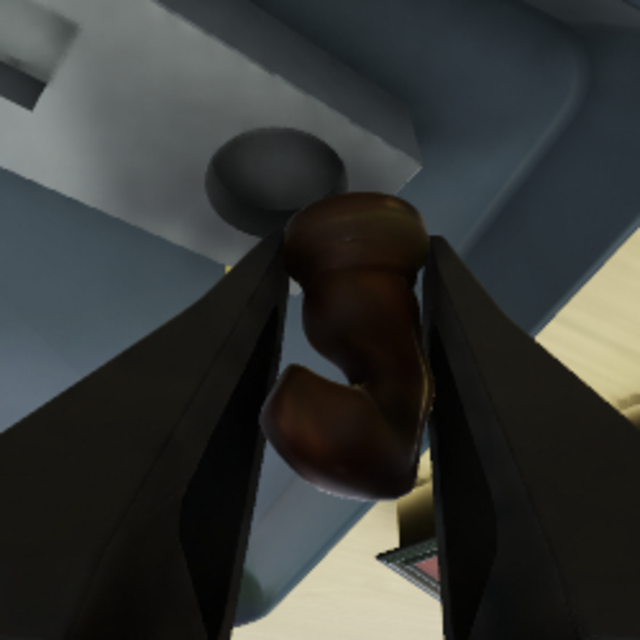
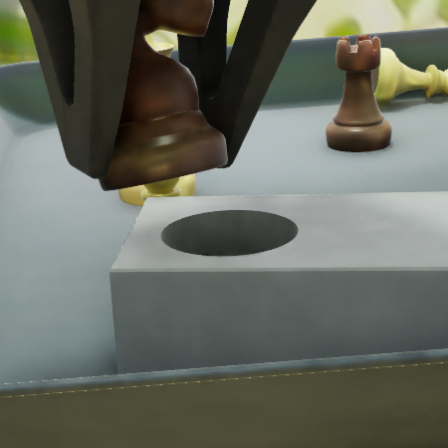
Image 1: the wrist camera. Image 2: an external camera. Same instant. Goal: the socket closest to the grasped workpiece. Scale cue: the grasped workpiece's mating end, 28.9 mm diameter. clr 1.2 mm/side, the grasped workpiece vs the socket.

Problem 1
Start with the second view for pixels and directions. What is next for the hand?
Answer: Swing the grasped workpiece's tail end 9 deg right and 14 deg towards the camera, pivoting on its leading end. Move the grasped workpiece 13.5 mm right and 8.5 mm away from the camera. Then slide it straight in.
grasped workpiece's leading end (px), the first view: [354, 230]
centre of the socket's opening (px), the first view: [277, 186]
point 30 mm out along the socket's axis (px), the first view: [271, 290]
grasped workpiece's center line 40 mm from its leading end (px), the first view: [375, 449]
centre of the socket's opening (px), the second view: [228, 231]
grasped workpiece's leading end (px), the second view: [165, 177]
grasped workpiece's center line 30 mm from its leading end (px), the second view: [135, 41]
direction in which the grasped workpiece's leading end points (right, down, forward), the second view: [0.21, 0.97, 0.08]
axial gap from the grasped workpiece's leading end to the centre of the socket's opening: 16.2 mm
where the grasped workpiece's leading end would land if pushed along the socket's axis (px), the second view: [169, 247]
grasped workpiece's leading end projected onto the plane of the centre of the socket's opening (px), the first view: [349, 181]
